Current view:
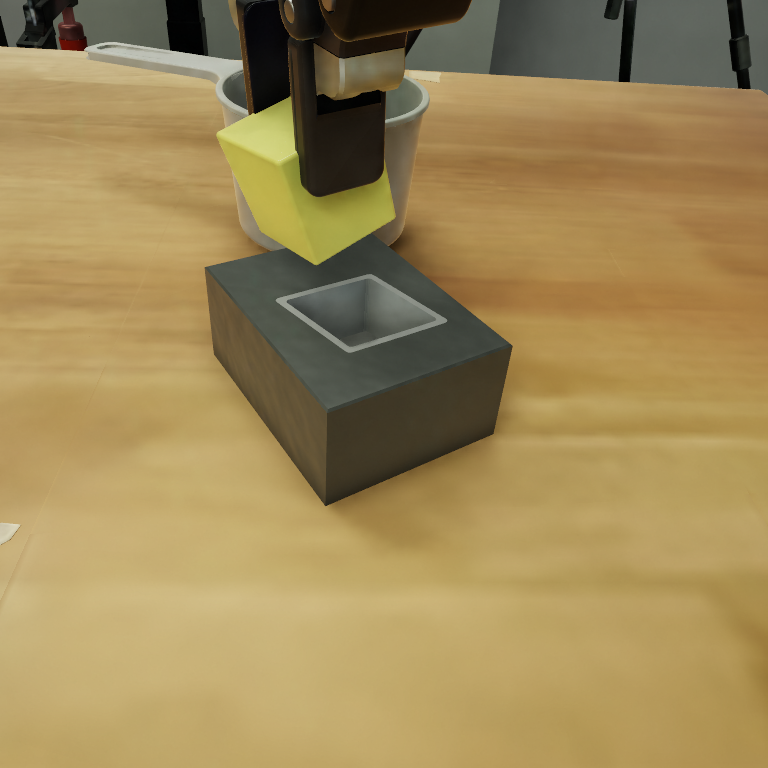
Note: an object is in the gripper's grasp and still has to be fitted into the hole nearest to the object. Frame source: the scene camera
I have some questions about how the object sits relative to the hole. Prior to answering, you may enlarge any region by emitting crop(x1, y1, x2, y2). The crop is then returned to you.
crop(120, 30, 550, 460)
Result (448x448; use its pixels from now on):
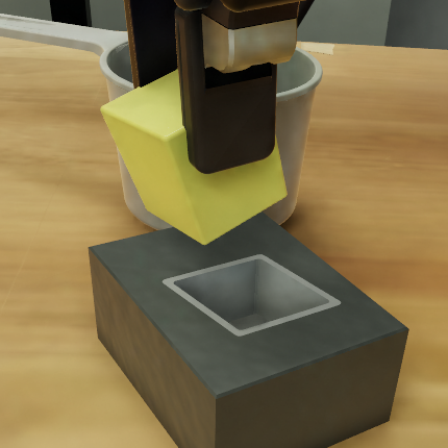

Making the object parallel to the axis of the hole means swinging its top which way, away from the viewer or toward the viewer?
Away

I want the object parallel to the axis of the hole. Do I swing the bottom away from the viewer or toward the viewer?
Toward

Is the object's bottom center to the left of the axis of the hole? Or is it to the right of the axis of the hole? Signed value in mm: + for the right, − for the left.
-10.7

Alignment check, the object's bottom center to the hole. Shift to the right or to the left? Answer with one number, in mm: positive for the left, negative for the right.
-10.7

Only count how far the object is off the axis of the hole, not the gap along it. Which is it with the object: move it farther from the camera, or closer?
Move it closer to the camera, 13.7 mm.

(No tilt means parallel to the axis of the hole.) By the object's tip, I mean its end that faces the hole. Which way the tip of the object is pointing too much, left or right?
It points too much to the right.

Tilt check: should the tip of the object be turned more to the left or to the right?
left

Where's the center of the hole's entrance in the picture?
(251, 291)

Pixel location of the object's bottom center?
(215, 203)

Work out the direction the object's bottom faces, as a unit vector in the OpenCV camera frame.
[0.21, 0.62, 0.76]

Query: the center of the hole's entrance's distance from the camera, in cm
21.2 cm

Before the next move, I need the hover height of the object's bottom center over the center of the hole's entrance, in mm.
20.0 mm

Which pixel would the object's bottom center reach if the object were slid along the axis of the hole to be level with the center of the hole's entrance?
(215, 265)

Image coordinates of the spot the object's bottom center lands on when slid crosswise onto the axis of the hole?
(254, 228)

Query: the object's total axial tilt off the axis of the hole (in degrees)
20°
